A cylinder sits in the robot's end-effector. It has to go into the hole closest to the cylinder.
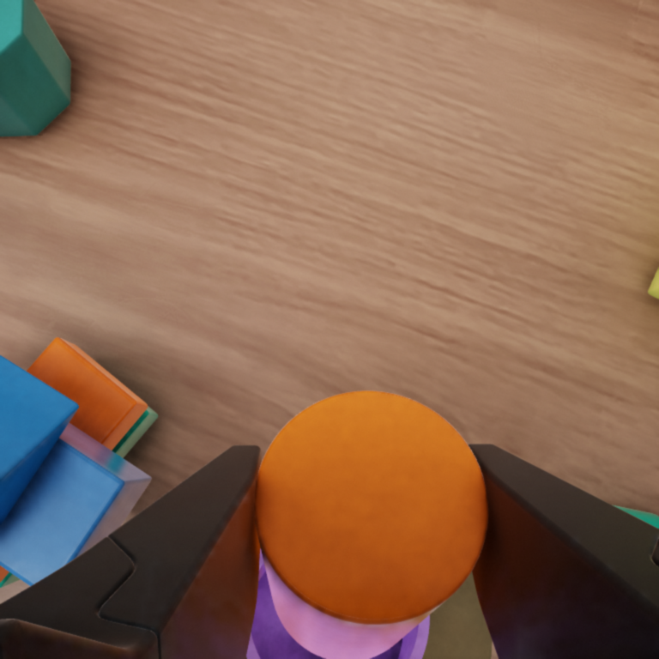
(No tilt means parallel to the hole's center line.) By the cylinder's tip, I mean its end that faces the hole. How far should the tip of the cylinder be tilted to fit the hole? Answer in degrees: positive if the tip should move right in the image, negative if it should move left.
-5°

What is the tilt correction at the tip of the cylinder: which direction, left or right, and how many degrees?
Left, 5°

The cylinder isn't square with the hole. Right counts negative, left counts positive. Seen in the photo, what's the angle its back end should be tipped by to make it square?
-5°

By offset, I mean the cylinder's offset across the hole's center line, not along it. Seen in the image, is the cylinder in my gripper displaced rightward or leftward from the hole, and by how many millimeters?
Rightward, 1 mm

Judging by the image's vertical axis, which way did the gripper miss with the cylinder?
Up

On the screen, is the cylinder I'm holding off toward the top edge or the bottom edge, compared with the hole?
top

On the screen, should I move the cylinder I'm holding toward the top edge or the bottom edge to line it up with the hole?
bottom

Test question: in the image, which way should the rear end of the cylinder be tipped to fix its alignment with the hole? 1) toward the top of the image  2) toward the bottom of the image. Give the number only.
1

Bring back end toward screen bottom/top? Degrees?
Toward screen top, 3°
